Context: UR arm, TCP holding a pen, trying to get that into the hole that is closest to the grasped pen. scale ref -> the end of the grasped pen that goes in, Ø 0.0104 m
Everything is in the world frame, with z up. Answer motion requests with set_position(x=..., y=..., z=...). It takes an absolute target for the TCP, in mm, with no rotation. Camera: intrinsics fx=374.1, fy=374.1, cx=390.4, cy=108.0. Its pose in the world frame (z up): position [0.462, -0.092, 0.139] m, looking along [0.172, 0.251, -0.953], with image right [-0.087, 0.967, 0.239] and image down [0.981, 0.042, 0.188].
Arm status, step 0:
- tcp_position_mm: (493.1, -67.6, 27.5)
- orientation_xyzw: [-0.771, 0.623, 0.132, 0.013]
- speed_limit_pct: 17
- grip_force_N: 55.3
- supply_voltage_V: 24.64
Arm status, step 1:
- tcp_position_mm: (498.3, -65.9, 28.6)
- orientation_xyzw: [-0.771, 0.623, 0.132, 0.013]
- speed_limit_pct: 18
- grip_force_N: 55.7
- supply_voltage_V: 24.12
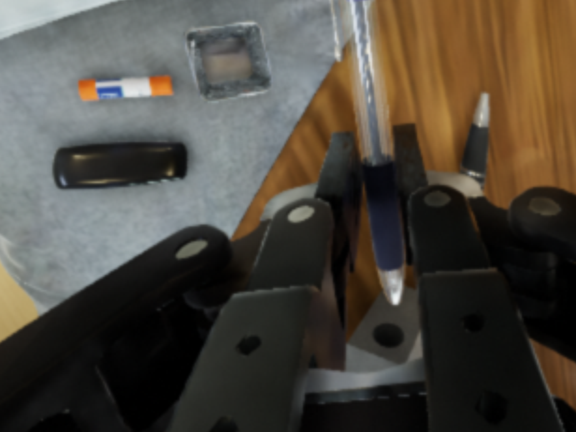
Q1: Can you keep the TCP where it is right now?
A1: set_position(x=498.3, y=-65.9, z=28.6)

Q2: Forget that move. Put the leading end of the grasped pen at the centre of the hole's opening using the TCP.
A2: set_position(x=509.6, y=-67.9, z=31.1)
